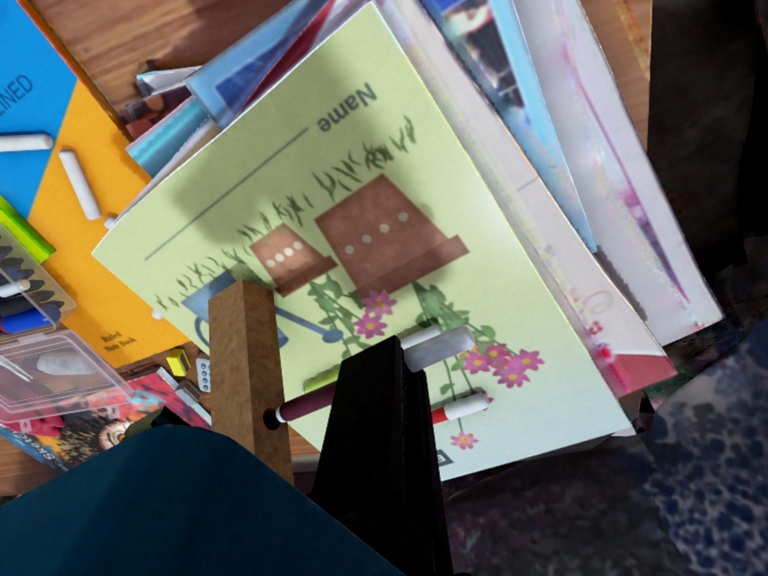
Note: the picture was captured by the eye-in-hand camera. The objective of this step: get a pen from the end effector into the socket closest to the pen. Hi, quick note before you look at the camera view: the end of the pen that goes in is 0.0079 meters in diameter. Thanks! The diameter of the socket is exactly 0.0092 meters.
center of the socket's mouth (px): [271, 419]
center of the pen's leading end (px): [278, 415]
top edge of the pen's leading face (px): [276, 407]
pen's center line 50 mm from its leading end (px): [381, 372]
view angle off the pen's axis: 50 degrees
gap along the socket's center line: 2.5 mm
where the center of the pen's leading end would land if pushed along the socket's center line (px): [274, 417]
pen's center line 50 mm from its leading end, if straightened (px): [377, 373]
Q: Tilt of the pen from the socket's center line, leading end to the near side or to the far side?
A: near side
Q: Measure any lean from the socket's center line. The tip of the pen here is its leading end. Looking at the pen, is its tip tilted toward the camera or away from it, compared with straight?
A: toward
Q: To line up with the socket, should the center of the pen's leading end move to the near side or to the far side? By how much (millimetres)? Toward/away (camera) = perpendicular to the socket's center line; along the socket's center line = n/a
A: near side, 1.7 mm
